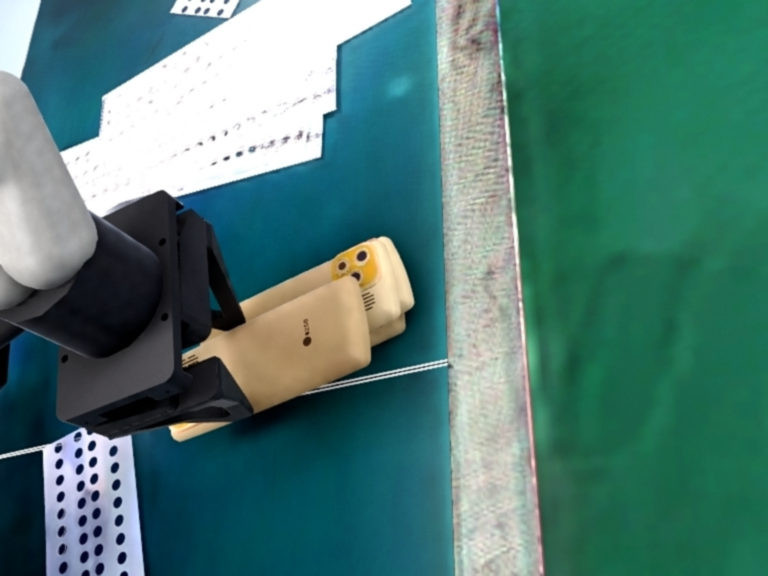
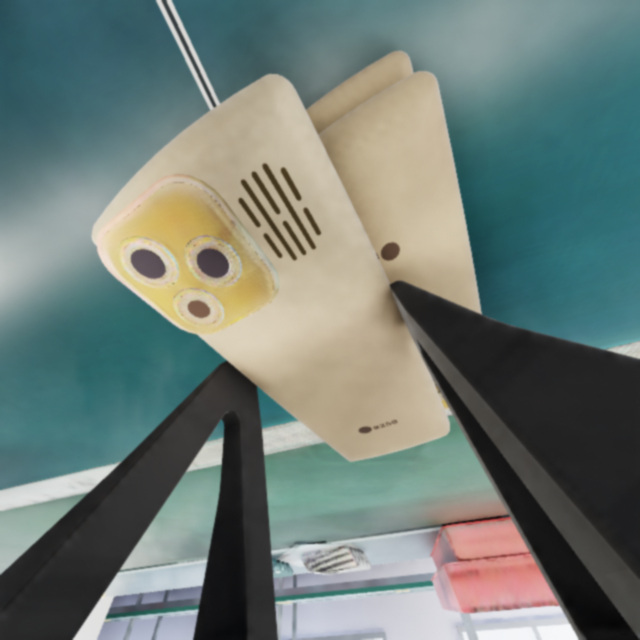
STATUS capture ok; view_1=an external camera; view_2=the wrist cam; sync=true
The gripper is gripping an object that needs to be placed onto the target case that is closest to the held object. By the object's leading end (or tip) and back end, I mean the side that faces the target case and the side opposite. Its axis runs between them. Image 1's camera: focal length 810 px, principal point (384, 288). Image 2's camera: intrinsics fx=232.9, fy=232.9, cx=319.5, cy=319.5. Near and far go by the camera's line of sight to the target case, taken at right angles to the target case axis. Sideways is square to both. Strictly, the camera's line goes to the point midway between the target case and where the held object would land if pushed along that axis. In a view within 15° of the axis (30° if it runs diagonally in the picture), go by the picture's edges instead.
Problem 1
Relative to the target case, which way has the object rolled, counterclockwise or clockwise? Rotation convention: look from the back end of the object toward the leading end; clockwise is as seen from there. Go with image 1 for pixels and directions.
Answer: Clockwise
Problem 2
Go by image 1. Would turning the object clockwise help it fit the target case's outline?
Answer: No.
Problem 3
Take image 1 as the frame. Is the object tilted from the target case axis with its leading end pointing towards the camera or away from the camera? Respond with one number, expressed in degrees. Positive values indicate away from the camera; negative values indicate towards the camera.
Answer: -1
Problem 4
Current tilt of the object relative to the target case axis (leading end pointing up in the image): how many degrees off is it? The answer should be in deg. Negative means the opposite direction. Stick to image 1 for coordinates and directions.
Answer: +1
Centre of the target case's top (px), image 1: (287, 316)
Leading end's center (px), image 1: (264, 362)
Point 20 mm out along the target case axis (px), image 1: (266, 303)
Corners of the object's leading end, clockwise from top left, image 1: (171, 361), (358, 273), (375, 363), (174, 447)
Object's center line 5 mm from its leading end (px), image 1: (258, 359)
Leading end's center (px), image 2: (332, 358)
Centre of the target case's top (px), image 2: (411, 334)
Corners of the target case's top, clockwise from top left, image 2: (245, 220), (429, 83), (497, 393), (405, 423)
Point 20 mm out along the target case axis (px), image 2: (435, 378)
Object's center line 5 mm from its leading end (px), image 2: (333, 369)
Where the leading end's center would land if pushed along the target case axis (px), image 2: (330, 342)
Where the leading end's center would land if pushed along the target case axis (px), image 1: (272, 366)
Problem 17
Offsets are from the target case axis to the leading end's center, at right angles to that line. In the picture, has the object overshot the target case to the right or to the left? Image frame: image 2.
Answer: It has overshot to the left.
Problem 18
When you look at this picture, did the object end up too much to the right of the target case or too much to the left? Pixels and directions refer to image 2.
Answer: left
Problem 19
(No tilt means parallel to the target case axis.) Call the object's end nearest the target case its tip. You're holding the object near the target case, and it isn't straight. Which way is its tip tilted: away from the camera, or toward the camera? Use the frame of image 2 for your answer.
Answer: away
